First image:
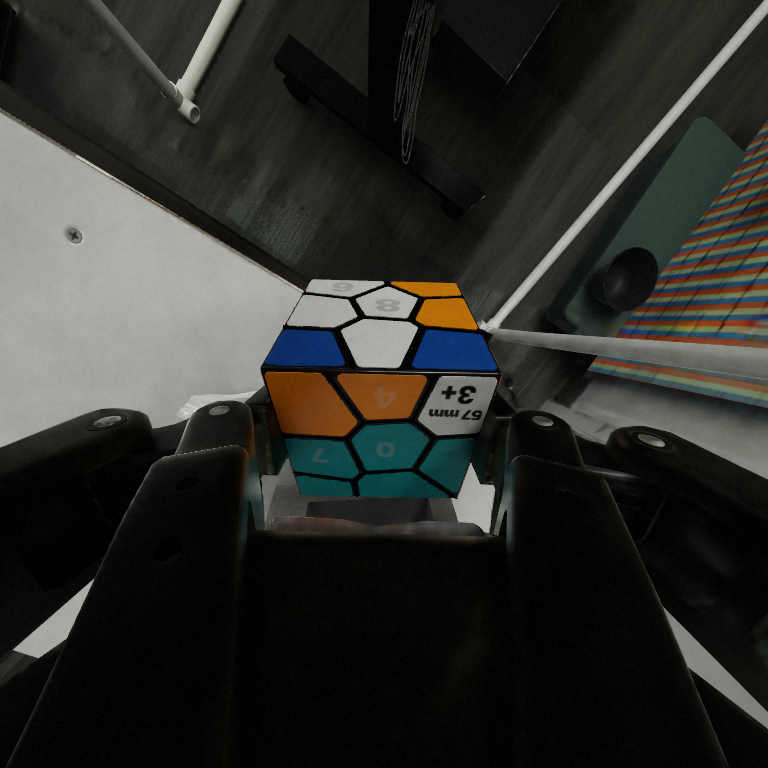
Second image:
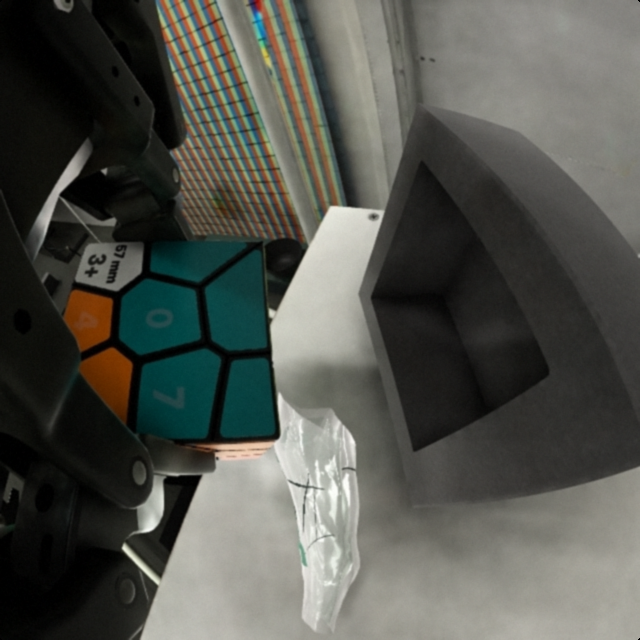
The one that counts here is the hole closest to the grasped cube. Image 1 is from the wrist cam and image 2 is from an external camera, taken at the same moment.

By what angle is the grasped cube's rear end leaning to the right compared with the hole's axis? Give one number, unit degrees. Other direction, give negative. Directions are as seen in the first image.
0

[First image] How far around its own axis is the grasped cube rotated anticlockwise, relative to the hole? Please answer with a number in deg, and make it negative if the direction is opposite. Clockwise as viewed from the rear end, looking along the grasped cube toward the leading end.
-5

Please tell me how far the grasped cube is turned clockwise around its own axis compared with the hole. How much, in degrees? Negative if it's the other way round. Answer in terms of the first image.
5

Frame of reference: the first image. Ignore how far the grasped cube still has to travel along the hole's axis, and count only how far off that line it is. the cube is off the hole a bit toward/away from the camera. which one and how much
away, 29.4 mm

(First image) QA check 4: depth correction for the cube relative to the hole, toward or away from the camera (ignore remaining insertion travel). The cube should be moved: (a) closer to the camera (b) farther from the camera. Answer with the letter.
a

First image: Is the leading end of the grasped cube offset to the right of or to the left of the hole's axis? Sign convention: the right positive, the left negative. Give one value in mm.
3.4

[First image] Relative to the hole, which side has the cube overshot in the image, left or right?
Right

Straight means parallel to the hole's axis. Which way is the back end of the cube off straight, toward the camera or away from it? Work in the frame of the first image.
Toward the camera, by 8°.

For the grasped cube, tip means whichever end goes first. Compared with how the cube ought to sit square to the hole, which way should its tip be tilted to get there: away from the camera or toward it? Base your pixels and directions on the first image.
Toward it

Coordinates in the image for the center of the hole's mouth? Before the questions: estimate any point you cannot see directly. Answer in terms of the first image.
(371, 561)

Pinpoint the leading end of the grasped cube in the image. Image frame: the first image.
(380, 436)

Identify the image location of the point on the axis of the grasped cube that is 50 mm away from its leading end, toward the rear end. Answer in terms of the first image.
(382, 335)

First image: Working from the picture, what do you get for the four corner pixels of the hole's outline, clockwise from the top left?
(308, 502), (427, 496), (464, 650), (279, 667)

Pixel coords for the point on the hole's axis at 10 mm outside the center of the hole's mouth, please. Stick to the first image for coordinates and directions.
(371, 549)

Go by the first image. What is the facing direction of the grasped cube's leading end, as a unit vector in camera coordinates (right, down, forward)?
[-0.02, 0.77, 0.64]

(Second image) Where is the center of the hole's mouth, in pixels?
(424, 319)

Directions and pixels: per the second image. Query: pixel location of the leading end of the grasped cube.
(260, 364)

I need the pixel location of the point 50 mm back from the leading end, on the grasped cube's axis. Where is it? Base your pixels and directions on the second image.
(115, 365)

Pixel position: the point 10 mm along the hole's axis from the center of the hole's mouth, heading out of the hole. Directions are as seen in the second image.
(391, 322)

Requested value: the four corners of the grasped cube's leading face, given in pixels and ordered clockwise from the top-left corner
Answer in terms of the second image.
(265, 239), (282, 440), (261, 458), (251, 328)

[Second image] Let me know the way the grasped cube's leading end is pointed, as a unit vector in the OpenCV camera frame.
[0.96, 0.00, 0.30]

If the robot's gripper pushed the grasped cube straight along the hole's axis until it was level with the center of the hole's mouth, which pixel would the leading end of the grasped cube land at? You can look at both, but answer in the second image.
(389, 352)

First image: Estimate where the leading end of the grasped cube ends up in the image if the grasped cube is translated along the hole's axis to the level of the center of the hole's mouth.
(379, 502)

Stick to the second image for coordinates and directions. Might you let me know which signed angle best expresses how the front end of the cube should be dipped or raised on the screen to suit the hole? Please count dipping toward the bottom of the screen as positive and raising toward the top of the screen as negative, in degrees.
-3°
